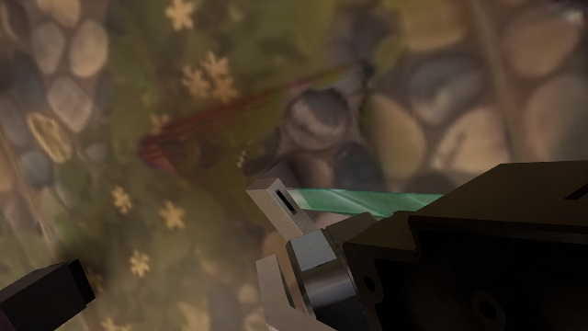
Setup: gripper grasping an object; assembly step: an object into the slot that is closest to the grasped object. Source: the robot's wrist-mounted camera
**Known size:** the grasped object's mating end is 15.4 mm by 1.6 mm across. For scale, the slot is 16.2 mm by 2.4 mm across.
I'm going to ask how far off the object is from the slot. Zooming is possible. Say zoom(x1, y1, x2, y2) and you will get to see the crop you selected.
zoom(250, 150, 350, 250)
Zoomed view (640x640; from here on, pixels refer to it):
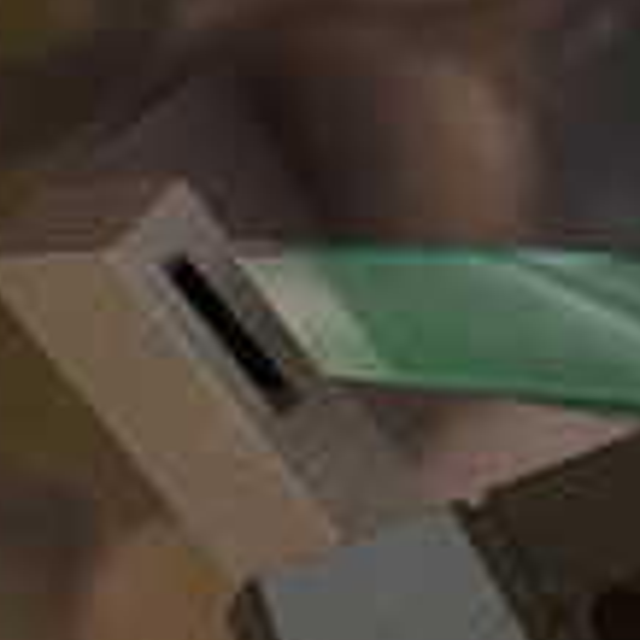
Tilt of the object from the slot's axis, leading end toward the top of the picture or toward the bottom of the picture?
up
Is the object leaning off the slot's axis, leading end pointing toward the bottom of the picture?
no
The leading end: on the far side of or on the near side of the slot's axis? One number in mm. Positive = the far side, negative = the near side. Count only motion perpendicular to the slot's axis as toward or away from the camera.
3.6
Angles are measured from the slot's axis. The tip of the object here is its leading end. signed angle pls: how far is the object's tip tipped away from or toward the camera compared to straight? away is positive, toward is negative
+6°
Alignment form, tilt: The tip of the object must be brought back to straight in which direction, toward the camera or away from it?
The tip must be brought back 6° toward the camera.
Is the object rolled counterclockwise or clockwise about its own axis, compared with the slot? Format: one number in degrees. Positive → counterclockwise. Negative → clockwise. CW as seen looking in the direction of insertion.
-2
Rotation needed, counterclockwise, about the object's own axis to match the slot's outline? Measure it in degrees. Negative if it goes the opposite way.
2
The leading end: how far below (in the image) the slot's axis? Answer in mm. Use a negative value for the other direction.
-2.2
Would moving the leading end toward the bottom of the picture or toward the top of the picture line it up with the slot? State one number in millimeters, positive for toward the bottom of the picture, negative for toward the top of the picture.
2.2
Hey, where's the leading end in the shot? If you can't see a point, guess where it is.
[282, 309]
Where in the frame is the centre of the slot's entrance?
[231, 333]
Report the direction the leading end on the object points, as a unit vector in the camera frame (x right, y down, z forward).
[-0.39, 0.00, 0.92]
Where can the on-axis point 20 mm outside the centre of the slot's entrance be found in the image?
[340, 332]
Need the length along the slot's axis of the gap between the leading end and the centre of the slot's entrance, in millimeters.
3.0
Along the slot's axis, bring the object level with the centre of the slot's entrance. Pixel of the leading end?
[266, 309]
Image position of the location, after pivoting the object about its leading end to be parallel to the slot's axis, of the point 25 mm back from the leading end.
[423, 305]
